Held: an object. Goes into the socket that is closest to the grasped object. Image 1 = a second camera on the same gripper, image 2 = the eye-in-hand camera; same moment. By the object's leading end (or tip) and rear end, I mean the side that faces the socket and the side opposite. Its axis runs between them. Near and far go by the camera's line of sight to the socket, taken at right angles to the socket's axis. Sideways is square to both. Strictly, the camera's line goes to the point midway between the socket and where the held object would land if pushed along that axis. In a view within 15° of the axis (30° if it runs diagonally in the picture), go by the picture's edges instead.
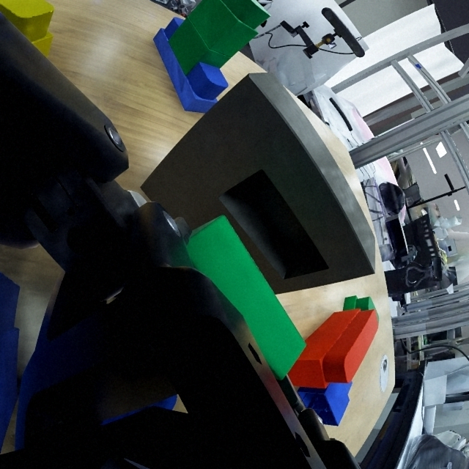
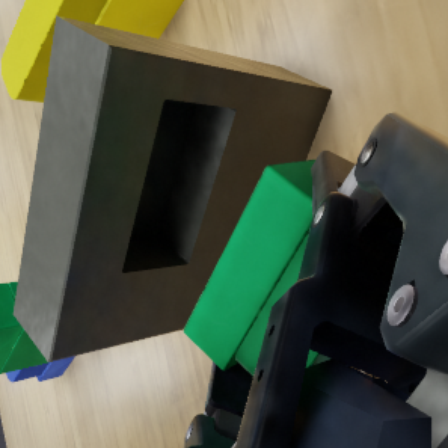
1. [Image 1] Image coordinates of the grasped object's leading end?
(245, 290)
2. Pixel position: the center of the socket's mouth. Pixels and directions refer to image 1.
(275, 233)
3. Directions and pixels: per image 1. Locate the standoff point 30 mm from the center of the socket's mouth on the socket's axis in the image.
(253, 274)
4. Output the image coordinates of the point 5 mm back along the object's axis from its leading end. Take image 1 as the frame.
(237, 298)
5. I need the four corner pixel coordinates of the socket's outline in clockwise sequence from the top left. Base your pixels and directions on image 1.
(217, 197), (262, 168), (329, 268), (283, 279)
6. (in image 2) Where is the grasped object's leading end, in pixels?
(250, 247)
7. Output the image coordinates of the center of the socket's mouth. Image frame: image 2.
(178, 192)
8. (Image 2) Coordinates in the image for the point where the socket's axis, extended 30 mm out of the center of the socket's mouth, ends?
(232, 233)
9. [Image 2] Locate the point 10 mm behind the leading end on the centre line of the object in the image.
(273, 267)
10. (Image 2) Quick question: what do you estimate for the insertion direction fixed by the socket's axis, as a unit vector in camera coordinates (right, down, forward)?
[-0.64, -0.53, 0.56]
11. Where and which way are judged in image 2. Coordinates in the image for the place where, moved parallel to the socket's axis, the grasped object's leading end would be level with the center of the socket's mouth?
(176, 192)
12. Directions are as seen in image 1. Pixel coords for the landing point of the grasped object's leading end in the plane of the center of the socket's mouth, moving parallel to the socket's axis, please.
(276, 232)
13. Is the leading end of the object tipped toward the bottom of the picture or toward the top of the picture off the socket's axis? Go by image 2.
up
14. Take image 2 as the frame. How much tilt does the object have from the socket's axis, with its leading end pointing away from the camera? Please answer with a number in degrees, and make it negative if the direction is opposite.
-13
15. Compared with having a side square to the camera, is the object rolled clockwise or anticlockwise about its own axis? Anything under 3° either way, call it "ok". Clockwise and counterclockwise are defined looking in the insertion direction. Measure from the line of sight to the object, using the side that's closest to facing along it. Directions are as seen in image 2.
anticlockwise
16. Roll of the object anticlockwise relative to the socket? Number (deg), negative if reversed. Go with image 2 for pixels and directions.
0
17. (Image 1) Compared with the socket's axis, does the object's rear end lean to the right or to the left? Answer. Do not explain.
left
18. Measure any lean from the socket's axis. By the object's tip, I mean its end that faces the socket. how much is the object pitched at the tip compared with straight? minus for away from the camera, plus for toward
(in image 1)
+3°
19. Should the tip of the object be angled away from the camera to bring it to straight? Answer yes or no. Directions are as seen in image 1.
yes
